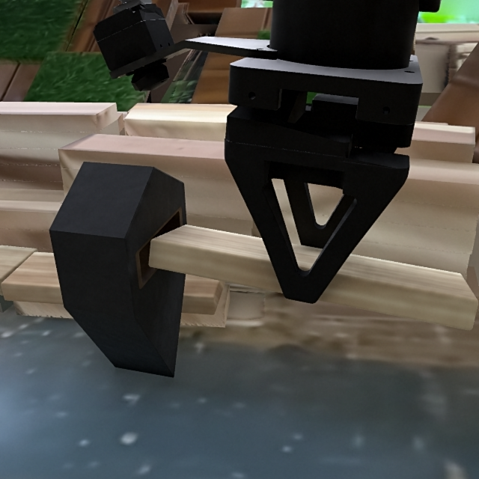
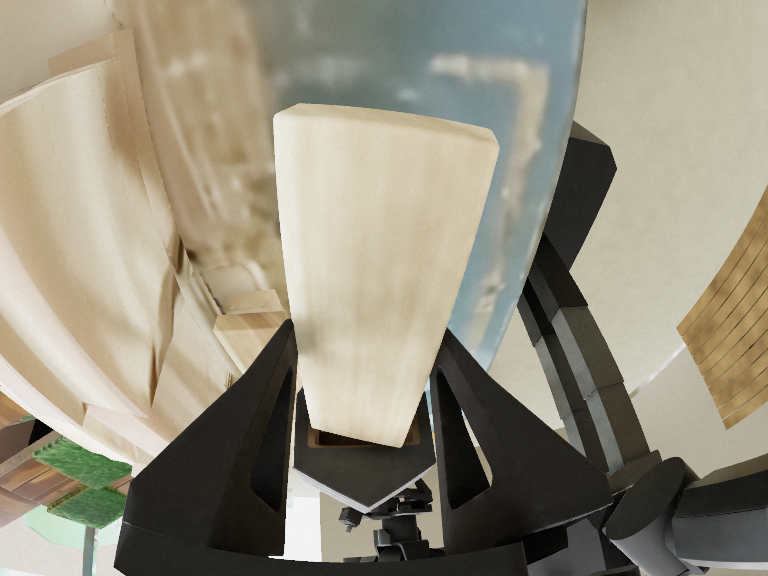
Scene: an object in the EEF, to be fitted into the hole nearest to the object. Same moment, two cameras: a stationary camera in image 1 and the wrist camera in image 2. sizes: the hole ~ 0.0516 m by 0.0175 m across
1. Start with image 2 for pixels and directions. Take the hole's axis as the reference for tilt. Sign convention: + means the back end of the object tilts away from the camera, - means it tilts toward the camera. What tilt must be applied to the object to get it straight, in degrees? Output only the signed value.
-4
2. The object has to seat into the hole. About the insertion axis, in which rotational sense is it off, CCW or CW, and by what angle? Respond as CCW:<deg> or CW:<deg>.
CW:16
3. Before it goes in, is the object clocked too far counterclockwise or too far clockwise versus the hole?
clockwise
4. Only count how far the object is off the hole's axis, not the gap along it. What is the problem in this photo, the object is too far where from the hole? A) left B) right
A
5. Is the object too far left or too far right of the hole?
left
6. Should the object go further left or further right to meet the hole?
right
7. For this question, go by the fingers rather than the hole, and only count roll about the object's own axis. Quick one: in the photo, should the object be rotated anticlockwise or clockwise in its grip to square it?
It should be rotated anticlockwise in its grip.
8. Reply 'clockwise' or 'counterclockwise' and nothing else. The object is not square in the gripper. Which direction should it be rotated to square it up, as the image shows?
counterclockwise
